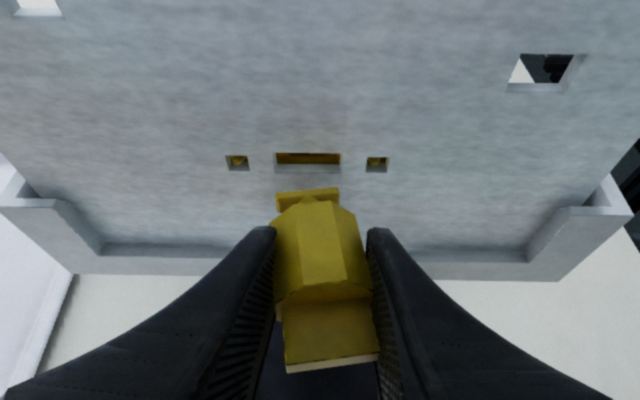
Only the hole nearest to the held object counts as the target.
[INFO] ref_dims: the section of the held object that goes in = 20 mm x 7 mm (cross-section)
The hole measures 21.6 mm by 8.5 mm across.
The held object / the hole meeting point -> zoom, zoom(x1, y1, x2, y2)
zoom(100, 10, 470, 380)
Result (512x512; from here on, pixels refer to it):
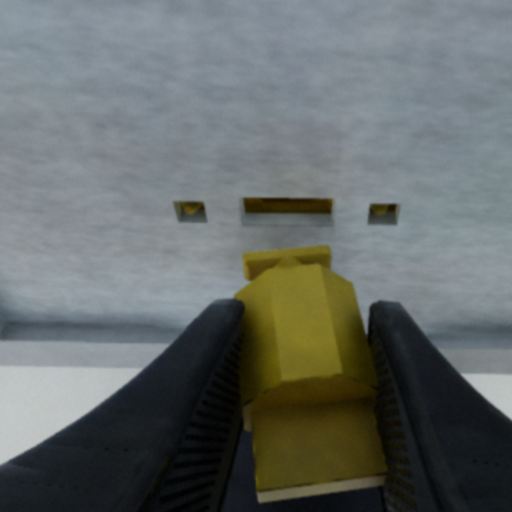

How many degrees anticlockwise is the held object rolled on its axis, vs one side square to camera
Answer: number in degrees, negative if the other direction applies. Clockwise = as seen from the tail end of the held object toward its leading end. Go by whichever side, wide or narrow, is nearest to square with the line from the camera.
-5

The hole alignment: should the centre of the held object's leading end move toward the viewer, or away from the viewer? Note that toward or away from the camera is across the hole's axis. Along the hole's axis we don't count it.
toward

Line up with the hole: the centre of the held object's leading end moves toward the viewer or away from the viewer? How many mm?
3.8 mm toward

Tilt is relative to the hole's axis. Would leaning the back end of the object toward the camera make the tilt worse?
Yes

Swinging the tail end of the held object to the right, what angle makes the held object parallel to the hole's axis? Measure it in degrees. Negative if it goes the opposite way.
-9

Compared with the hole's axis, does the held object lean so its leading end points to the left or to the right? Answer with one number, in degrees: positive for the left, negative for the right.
+9

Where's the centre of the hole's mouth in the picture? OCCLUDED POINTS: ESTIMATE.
(286, 213)

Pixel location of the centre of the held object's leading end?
(286, 255)

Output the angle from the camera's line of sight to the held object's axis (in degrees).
49

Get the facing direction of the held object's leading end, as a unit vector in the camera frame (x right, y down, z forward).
[-0.14, -0.75, 0.64]

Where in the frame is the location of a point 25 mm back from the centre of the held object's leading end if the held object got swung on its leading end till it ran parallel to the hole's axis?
(281, 350)

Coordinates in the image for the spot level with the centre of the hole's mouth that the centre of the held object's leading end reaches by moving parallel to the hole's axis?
(287, 224)
